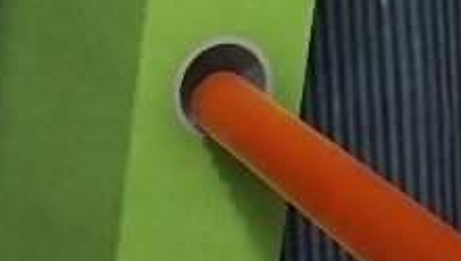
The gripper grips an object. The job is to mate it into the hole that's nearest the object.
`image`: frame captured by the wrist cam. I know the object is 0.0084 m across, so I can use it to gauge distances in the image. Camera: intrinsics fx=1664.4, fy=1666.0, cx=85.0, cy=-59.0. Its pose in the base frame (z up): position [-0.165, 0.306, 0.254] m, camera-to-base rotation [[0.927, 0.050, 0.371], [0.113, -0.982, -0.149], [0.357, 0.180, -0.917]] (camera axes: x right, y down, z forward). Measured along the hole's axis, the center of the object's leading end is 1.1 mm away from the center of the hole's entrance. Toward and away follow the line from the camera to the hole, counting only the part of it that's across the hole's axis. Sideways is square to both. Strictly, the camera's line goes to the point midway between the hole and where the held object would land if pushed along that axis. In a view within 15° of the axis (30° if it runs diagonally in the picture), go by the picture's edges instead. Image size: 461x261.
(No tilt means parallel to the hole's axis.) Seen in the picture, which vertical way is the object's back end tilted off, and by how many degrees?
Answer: Down, 3°
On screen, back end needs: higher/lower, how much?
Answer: Higher, 3°
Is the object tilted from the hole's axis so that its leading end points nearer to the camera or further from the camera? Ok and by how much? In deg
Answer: 4° further
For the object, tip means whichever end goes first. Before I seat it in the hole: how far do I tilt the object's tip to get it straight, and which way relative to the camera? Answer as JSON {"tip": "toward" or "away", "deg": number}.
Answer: {"tip": "toward", "deg": 4}
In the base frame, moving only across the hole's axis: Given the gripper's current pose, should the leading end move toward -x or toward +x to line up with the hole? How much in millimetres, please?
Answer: 1 mm +x
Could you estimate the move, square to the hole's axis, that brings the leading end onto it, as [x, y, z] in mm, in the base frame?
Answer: [0.8, 1.4, 0.0]
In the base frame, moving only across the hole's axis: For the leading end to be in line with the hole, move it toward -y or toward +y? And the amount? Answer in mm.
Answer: 1 mm +y
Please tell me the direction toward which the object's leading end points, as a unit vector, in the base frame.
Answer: [0.08, 0.01, -1.00]
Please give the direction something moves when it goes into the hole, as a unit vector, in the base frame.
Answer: [0.00, 0.00, -1.00]
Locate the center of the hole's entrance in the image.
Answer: [223, 89]
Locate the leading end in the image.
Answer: [220, 101]
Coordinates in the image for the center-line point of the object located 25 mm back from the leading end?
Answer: [296, 161]
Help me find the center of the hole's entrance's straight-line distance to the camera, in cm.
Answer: 22.1 cm
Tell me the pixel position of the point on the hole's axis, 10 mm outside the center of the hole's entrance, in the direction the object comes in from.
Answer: [257, 110]
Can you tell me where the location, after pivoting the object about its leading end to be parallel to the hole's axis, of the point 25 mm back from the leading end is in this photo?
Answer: [312, 158]
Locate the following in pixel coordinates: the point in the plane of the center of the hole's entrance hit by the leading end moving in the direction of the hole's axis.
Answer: [216, 99]
